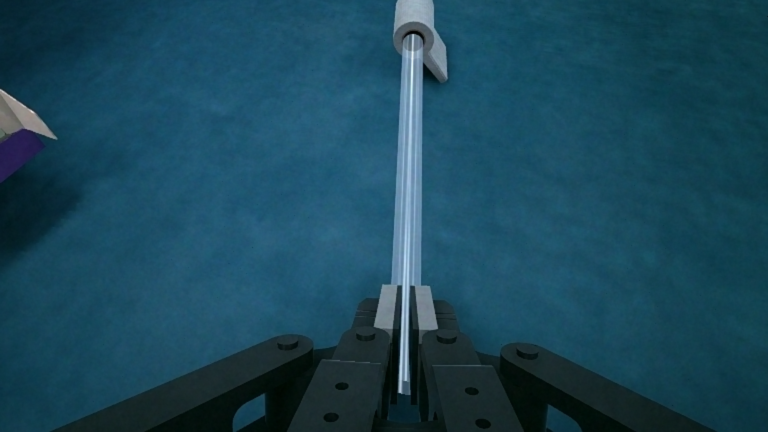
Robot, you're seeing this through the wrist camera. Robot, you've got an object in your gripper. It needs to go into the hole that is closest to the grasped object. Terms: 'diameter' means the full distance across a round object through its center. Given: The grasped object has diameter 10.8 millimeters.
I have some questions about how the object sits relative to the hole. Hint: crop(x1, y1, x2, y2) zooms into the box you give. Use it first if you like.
crop(370, 10, 470, 110)
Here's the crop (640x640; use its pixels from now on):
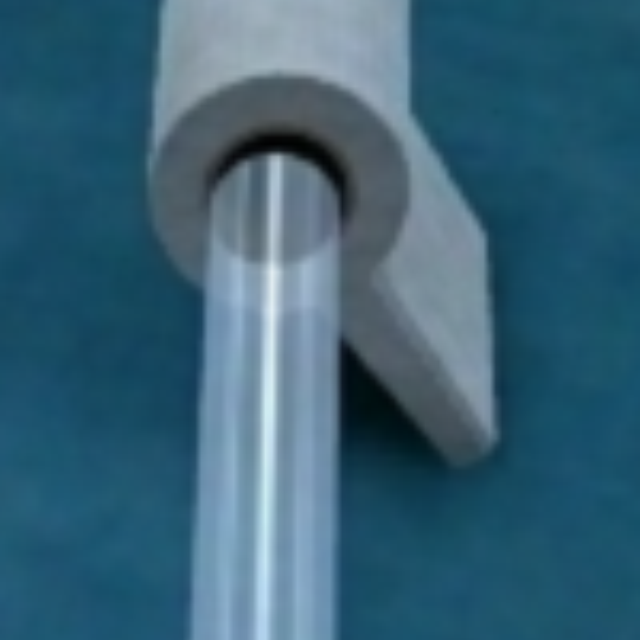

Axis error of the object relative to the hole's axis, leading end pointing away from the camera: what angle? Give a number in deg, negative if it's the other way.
-4
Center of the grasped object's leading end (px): [274, 211]
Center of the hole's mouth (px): [279, 196]
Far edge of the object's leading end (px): [272, 266]

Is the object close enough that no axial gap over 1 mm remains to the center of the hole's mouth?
Yes
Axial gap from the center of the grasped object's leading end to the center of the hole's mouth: 0.5 mm
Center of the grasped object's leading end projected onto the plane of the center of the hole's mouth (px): [274, 208]
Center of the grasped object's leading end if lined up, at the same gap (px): [279, 199]
